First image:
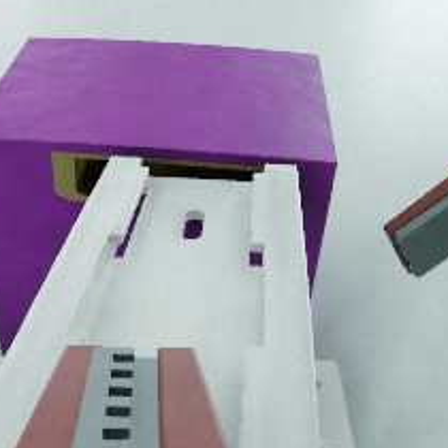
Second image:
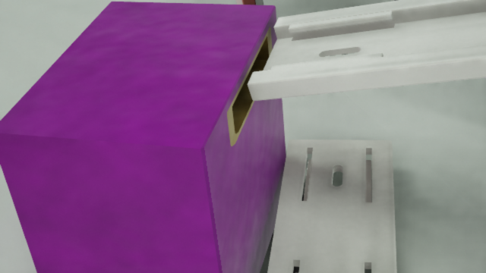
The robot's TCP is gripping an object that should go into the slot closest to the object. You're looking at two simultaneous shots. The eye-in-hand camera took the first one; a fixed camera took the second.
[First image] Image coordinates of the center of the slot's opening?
(170, 184)
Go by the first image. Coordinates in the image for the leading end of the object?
(202, 173)
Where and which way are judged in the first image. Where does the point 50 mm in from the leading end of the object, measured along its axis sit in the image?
(178, 288)
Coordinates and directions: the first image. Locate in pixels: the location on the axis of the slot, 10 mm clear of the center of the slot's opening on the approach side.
(166, 209)
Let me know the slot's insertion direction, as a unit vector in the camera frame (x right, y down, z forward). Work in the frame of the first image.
[0.14, -0.69, 0.71]
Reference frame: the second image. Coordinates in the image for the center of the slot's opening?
(252, 83)
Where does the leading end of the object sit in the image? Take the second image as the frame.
(266, 57)
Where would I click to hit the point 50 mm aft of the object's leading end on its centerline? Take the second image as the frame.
(429, 37)
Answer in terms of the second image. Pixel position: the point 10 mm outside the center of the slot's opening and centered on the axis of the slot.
(284, 85)
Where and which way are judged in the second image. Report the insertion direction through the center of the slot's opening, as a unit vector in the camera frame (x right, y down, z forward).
[-0.96, -0.07, 0.26]
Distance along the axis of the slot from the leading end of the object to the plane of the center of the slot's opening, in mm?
3 mm
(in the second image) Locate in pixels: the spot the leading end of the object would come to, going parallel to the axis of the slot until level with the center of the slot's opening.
(256, 56)
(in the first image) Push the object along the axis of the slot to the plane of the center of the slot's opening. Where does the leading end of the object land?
(203, 166)
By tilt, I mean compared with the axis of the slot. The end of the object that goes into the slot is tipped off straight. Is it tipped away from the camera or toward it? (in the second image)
away
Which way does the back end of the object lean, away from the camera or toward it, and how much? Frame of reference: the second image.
Toward the camera, 6.7 degrees.
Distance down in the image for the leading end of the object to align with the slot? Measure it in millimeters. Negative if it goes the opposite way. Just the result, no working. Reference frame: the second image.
8
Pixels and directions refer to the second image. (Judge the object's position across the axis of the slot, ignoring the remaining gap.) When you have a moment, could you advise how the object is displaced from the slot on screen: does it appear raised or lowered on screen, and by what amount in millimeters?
Raised, 8 mm
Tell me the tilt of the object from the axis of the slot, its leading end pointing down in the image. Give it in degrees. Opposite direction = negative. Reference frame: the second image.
8.8
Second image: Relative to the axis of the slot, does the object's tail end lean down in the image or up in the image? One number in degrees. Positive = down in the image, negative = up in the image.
-8.8
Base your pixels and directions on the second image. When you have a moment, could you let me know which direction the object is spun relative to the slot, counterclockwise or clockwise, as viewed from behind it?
Counterclockwise
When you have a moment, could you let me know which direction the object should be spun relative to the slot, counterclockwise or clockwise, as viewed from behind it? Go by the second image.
Clockwise
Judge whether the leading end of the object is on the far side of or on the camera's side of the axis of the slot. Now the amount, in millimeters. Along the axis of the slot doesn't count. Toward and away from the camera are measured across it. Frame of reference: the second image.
far side, 4 mm
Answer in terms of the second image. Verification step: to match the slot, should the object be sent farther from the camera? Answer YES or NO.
NO
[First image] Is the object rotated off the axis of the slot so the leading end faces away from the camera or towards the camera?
away
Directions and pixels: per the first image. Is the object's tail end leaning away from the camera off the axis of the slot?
no
